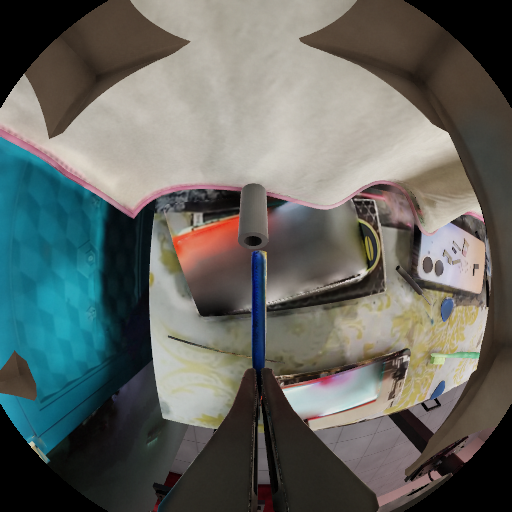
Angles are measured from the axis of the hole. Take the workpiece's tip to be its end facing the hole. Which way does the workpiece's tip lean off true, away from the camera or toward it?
Toward

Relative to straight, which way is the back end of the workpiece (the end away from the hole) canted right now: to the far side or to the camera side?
Far side

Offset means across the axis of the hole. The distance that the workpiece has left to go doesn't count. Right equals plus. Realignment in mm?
-3 mm
